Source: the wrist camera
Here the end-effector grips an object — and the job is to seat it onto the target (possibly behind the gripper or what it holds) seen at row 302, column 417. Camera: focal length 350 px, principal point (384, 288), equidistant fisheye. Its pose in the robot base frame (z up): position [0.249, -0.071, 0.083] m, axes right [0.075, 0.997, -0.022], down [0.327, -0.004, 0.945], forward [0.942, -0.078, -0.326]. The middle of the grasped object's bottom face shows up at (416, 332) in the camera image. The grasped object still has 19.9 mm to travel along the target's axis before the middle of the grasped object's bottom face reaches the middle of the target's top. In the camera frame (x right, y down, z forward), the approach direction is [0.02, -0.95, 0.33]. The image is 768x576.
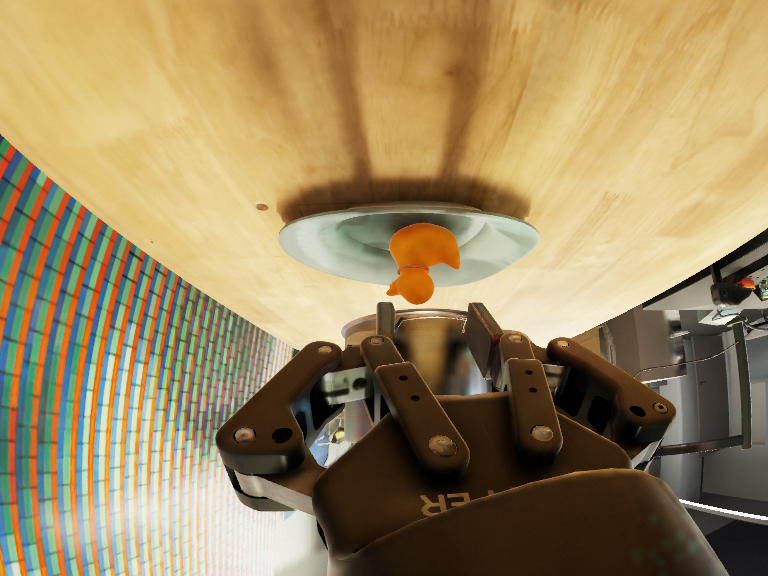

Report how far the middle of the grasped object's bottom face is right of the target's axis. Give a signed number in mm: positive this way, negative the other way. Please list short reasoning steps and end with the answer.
Leading end at (416, 332), target at (417, 302)
Gap along the axis ≈ 19.9 mm
Pushed straight on, it lands at (416, 302)
Its miss has a component of 0.4 px left
Scale that way ≈ 1.53 px/mm
Offset = 0.4 / 1.53 = 0.3 mm
Answer: -0.3

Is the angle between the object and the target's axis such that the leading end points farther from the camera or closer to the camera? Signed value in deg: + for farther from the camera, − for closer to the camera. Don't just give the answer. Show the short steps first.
If it were straight, the object would be seen about 78° from end-on
It's seen about 75° from end-on
Its rear end leans 78 - 75 = 3° closer to the camera, so its leading end points farther from the camera
Answer: 3

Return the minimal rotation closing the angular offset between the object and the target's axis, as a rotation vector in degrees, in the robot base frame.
[2, 3, 0]

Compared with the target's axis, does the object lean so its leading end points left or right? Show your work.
Leading end at (416, 332)
20 mm back along its center line: (417, 362)
If it were straight, that would be at (416, 363)
The difference has a component of 1.2 px right
At about 1.6 px/mm, that's 1.2 / 1.6 = 0.7 mm
Its rear end leans asin(0.7 / 20) = 2° that way, so its leading end points left
Answer: Left

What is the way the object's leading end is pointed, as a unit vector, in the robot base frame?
[0.05, -0.04, -1.00]

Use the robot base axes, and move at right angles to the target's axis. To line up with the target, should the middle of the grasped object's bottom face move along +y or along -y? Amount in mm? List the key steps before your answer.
Move right ≈ 0.3 mm, along [-0.02, 1.00, 0.00]
Move farther from the camera ≈ 0.5 mm, along [1.00, 0.02, 0.00]
y: 0.3 × 1.0 + 0.5 × 0.02 = 0.3 mm
Answer: +y, 0.3 mm

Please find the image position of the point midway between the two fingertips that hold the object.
(429, 319)

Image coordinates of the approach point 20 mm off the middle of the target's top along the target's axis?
(417, 332)

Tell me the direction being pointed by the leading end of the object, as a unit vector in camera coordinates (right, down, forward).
[-0.01, -0.92, 0.38]

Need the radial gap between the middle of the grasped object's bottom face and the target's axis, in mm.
0.5 mm
